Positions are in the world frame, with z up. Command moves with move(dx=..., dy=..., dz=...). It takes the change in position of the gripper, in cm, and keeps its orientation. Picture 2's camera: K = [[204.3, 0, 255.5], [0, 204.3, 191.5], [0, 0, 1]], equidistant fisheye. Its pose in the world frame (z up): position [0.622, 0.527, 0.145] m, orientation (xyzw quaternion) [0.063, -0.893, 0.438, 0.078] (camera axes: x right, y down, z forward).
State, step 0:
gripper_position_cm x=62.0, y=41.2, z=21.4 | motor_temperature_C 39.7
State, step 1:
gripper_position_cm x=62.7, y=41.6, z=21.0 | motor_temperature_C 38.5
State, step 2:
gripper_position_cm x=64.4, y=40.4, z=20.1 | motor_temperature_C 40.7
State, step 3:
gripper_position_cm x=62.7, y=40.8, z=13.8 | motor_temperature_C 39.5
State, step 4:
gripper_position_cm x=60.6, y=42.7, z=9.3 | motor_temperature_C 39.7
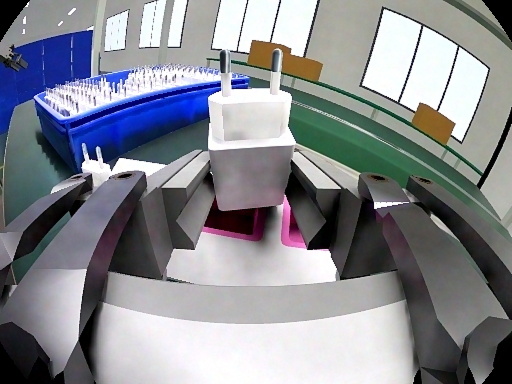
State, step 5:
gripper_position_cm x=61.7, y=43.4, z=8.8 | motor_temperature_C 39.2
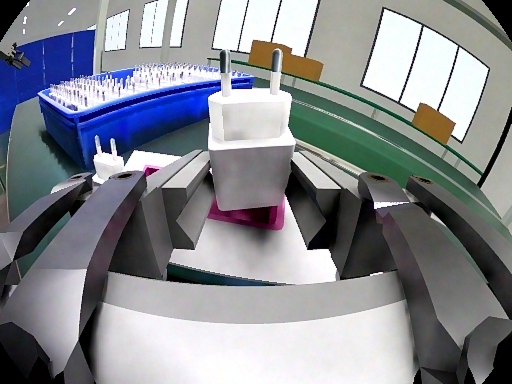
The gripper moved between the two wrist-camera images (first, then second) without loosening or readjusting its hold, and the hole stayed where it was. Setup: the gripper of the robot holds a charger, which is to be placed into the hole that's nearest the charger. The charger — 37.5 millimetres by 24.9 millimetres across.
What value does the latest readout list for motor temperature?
39.2 C
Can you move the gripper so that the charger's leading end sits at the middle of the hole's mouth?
move(dx=0.2, dy=-0.2, dz=-0.6)
